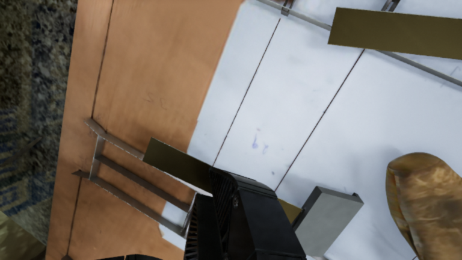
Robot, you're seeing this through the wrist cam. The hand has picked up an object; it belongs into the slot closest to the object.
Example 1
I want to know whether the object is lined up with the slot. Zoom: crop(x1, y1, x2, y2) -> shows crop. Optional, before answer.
crop(260, 160, 360, 260)
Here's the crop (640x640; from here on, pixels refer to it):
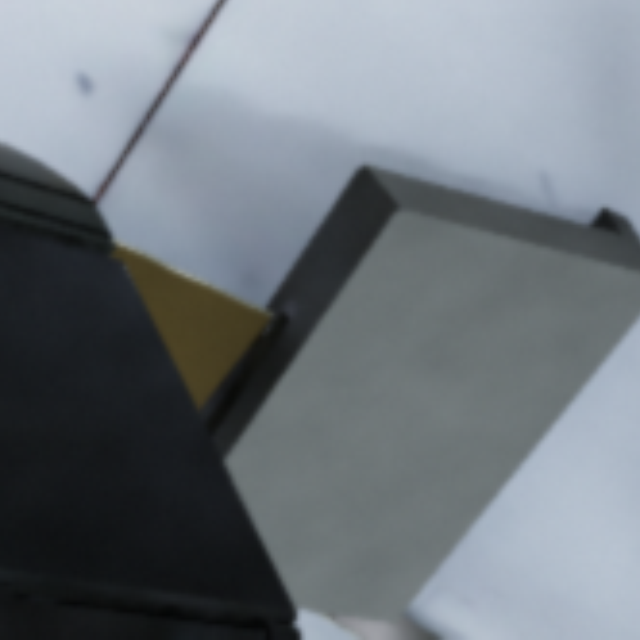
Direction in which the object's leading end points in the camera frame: [0.89, 0.44, 0.06]
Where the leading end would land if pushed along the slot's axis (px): (238, 381)
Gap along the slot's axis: 2.6 mm
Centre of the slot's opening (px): (239, 384)
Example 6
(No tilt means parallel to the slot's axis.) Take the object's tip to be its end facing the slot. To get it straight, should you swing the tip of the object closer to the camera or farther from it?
farther
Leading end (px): (222, 377)
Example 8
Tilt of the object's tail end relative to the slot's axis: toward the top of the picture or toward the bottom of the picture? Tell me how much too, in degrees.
12 degrees up
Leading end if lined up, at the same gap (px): (222, 381)
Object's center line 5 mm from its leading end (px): (188, 361)
